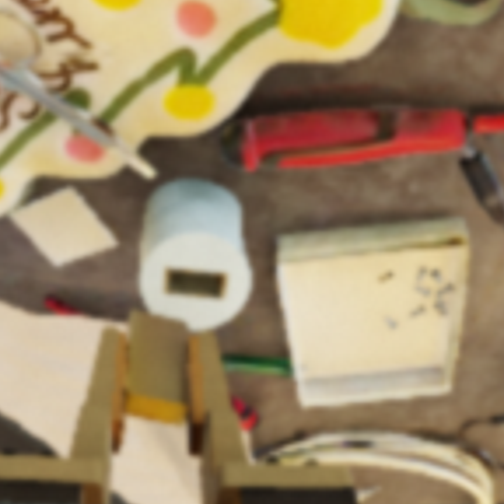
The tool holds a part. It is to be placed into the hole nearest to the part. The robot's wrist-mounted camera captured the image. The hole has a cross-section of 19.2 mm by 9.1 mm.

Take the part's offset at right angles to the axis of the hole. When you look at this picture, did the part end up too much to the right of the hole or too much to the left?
left
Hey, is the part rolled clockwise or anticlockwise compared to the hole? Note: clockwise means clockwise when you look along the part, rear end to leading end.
clockwise
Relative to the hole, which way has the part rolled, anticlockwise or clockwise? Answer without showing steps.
clockwise
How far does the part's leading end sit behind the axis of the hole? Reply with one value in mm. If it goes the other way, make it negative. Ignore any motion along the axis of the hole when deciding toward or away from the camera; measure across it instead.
-4.2
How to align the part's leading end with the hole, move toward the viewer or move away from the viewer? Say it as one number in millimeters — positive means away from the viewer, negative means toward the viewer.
4.2
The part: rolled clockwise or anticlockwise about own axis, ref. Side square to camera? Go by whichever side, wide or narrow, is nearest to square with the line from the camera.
clockwise
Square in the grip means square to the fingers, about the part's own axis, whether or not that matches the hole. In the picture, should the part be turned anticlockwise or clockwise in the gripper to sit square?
anticlockwise
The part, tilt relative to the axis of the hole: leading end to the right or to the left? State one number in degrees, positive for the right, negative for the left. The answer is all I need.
-0.5
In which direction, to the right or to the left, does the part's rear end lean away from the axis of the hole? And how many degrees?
right, 0.5°
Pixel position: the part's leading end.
(156, 325)
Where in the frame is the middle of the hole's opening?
(195, 283)
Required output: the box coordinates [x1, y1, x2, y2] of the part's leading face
[125, 308, 188, 341]
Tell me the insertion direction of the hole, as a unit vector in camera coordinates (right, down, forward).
[-0.04, -0.57, 0.82]
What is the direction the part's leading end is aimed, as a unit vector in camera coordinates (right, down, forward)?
[-0.05, -0.57, 0.82]
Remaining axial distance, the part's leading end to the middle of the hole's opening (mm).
Unclear at this size: about 22 to 45 mm. A closer look would settle it.
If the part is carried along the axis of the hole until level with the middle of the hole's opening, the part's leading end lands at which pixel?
(157, 274)
